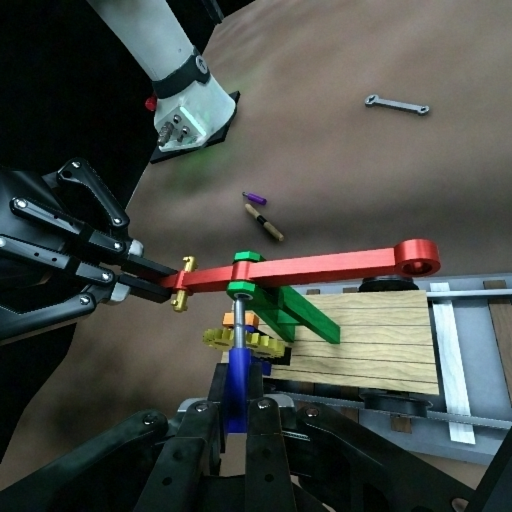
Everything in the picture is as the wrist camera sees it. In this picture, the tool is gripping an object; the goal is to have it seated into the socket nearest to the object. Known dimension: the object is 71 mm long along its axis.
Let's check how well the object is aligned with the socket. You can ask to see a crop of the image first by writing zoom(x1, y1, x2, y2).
zoom(190, 260, 290, 360)
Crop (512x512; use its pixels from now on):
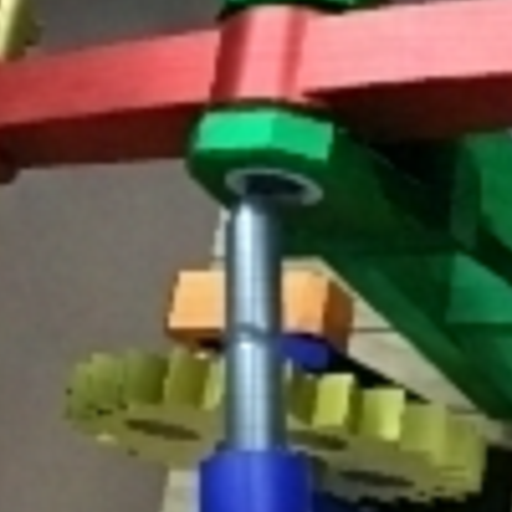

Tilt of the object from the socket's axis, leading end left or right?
Left

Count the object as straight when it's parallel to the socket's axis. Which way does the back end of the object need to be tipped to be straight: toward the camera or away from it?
The back end needs to be tipped away from the camera.
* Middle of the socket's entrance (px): (273, 186)
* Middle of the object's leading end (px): (253, 199)
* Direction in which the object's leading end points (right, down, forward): [-0.04, -0.85, 0.53]
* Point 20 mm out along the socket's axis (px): (244, 349)
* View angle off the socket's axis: 70.3°
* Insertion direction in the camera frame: [0.15, -0.87, 0.47]
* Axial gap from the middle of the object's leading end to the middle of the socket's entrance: 1 mm
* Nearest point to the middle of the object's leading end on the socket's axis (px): (271, 197)
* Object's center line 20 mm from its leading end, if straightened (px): (223, 363)
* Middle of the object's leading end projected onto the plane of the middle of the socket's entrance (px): (255, 188)
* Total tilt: 11.3°
